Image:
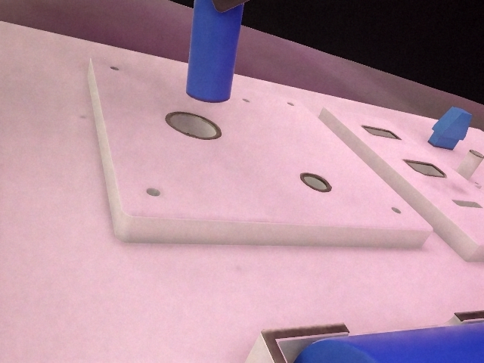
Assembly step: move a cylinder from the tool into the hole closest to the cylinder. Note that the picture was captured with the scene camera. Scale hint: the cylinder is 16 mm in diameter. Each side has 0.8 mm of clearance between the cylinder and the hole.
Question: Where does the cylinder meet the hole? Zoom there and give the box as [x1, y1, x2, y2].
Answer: [100, 0, 270, 170]
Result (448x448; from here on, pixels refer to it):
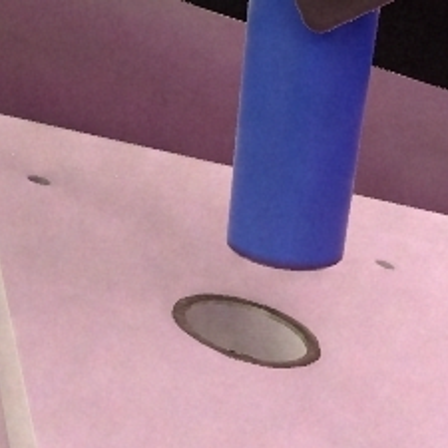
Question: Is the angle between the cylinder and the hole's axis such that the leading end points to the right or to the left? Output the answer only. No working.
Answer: Right
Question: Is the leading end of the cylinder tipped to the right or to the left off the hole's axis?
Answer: Right
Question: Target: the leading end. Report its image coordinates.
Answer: (284, 251)
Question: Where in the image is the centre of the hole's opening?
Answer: (247, 329)
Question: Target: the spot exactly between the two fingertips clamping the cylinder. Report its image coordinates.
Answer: (358, 0)
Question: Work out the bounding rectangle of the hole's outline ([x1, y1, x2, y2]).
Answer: [186, 300, 306, 361]
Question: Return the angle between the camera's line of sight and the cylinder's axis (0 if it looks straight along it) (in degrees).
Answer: 71
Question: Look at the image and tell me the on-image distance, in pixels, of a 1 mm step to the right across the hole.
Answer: 7.2
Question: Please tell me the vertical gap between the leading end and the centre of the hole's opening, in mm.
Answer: 13
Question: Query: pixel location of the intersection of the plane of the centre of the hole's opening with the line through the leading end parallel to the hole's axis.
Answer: (259, 332)
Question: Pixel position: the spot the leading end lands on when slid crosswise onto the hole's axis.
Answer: (273, 247)
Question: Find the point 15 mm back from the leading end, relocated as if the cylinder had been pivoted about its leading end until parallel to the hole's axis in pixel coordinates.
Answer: (317, 144)
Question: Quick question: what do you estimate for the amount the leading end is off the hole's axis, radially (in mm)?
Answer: 2
